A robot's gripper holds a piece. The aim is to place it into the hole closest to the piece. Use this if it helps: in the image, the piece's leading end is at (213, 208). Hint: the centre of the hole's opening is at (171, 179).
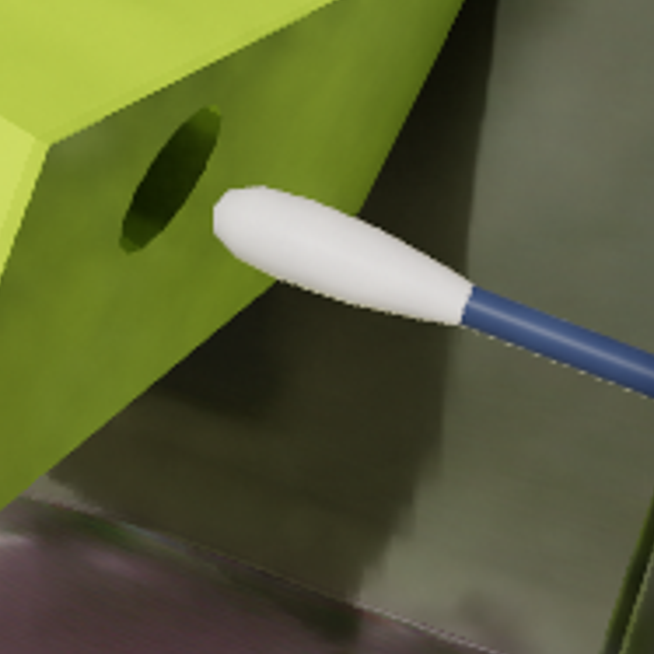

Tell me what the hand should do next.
Swing the piece's tail end 11° toward the bottom of the picture, pivoting on its leading end. Move the piece 5.5 mm further from the camera. Then slide it straight in.
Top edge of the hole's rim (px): (218, 105)
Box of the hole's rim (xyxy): [120, 105, 220, 253]
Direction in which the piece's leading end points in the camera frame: [-0.93, -0.36, 0.03]
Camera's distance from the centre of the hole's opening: 9.9 cm
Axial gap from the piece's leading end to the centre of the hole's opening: 4.3 mm
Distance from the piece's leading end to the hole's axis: 5.5 mm
